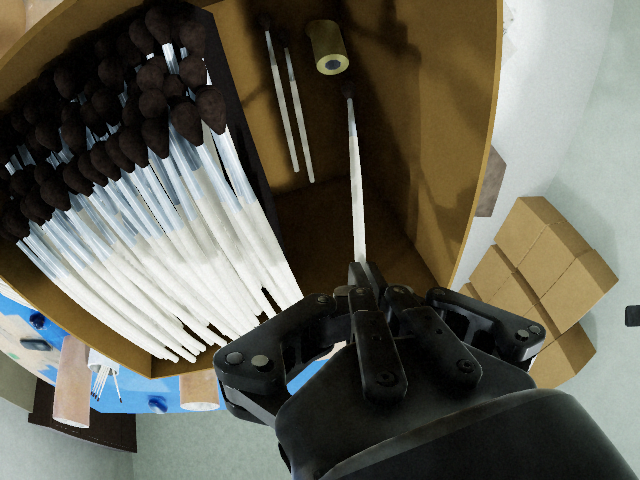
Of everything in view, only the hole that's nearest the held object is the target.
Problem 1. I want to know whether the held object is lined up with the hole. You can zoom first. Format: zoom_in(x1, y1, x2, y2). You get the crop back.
zoom_in(270, 40, 370, 140)
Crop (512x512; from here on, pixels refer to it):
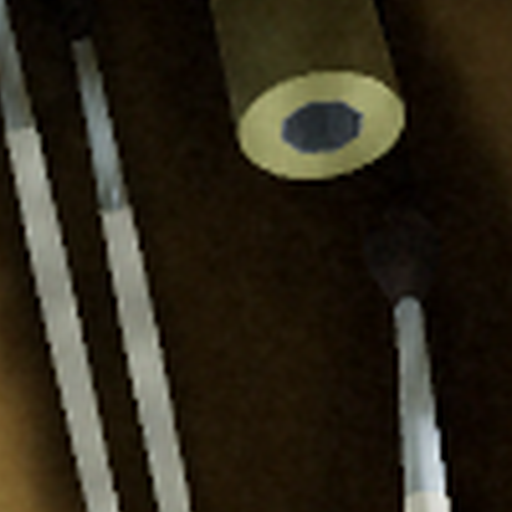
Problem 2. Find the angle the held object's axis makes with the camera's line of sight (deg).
44.8°
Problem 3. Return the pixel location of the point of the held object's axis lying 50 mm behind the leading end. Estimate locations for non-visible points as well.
(421, 458)
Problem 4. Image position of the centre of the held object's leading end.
(399, 219)
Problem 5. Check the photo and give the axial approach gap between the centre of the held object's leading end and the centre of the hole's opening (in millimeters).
23.8 mm
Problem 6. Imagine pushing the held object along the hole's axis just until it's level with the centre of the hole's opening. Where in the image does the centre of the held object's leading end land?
(373, 117)
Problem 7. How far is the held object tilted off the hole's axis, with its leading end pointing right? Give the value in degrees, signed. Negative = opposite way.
+5.9
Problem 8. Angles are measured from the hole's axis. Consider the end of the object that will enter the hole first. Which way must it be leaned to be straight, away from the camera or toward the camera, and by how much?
Toward the camera, 8.3°
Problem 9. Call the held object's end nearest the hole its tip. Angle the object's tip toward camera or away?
toward
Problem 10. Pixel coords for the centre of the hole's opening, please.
(321, 127)
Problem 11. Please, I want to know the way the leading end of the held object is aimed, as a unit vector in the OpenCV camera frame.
[-0.01, -0.97, 0.22]
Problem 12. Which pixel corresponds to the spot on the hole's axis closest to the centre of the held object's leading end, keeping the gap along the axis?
(345, 229)
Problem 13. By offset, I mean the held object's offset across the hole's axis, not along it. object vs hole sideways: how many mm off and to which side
8.9 mm, right
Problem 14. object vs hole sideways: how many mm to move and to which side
8.9 mm, left
